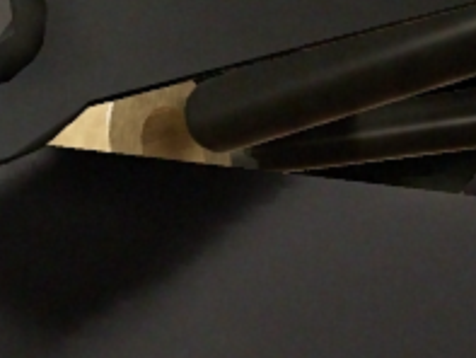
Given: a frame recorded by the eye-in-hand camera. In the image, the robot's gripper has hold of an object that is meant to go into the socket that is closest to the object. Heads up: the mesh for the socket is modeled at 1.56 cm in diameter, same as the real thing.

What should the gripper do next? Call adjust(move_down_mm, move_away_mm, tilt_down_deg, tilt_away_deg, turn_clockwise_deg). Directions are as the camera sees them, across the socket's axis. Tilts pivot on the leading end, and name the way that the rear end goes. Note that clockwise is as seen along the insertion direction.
adjust(3.1, -1.6, 1, 1, 0)
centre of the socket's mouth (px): [173, 148]
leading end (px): [208, 119]
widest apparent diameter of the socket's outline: 88 px
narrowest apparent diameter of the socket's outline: 60 px
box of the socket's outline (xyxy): [140, 106, 204, 191]
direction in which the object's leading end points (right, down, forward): [-0.79, 0.25, 0.56]
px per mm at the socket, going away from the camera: 3.8
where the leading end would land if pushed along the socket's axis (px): [174, 130]
